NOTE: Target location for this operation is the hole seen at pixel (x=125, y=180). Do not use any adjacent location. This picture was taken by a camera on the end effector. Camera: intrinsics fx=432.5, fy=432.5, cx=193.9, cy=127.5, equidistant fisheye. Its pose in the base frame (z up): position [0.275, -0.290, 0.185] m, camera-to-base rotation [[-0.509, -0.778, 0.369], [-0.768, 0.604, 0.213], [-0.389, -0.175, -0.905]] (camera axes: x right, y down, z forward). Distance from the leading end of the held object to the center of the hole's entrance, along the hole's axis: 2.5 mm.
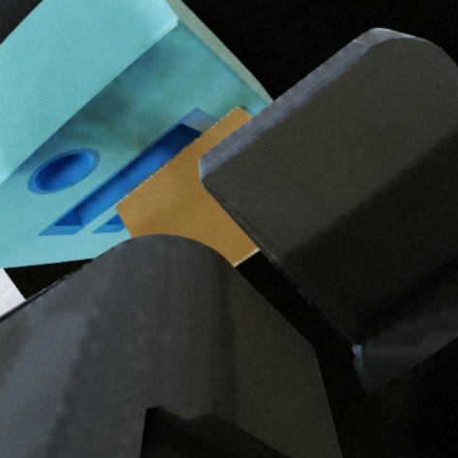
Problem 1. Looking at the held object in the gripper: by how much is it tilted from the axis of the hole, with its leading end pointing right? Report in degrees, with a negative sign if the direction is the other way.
0

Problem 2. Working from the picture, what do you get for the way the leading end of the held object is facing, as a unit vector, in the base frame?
[1.00, 0.01, 0.00]

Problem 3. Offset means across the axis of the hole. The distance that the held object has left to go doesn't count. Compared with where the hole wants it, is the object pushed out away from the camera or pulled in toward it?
Pushed out

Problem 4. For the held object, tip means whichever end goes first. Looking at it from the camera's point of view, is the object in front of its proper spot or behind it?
behind

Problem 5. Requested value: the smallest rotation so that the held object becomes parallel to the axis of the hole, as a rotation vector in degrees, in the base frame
[0, 0, -1]

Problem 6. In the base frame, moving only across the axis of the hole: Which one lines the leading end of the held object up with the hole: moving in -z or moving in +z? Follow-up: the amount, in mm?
+z, 8.3 mm

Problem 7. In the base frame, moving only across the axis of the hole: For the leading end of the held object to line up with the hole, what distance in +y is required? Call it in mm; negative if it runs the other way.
15.1

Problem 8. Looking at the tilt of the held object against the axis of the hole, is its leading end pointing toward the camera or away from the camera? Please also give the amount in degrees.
0°

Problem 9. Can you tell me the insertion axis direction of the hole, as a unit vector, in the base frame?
[1.00, 0.00, 0.00]

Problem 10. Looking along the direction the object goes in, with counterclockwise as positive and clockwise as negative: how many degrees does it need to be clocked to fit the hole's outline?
-2°

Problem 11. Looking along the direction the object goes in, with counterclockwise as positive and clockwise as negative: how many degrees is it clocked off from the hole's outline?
2°

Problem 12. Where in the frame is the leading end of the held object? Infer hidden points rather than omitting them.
(181,160)

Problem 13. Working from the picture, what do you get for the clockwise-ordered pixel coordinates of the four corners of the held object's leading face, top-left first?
(112,205), (237,105), (251,113), (135,206)

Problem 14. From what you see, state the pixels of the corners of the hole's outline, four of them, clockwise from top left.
(52,226), (180,122), (203,132), (83,225)

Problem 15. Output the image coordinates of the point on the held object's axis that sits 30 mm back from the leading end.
(236,246)

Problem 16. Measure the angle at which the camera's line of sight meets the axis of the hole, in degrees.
70°

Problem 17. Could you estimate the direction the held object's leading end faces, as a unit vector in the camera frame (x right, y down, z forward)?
[-0.52, -0.77, 0.37]

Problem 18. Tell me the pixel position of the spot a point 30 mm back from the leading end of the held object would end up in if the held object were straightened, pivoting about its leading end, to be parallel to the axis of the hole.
(235,247)

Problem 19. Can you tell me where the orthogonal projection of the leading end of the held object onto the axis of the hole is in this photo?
(129,188)

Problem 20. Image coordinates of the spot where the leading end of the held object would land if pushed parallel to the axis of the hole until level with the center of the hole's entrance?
(177,153)

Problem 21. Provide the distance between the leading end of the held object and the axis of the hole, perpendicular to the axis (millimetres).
17.2 mm
